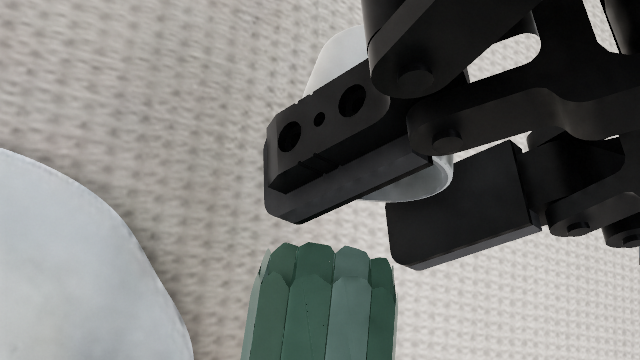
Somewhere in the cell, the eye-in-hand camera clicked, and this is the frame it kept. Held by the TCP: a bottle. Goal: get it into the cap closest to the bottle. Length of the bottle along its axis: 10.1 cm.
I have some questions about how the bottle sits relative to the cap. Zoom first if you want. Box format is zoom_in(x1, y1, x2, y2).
zoom_in(160, 0, 520, 360)
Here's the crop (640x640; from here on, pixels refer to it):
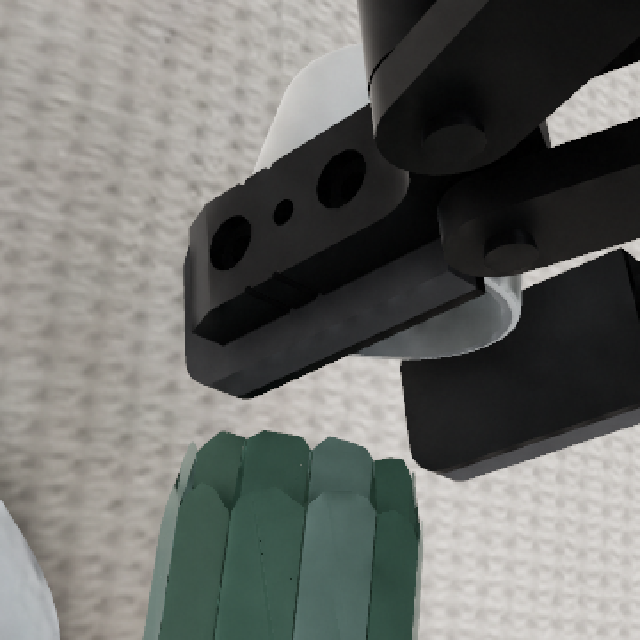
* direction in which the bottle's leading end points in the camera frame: [0.11, -0.92, 0.38]
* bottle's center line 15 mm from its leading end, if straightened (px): [288, 581]
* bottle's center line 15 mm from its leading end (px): [288, 580]
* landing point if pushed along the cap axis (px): [316, 311]
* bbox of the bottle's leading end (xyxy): [185, 427, 416, 494]
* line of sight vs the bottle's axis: 75°
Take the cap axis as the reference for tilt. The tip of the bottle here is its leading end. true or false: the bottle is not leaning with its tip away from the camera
false
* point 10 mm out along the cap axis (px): [367, 382]
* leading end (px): [300, 463]
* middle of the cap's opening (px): [373, 311]
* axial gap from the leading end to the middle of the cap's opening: 21 mm
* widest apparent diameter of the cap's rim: 259 px
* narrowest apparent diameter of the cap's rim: 95 px
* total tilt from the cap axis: 2°
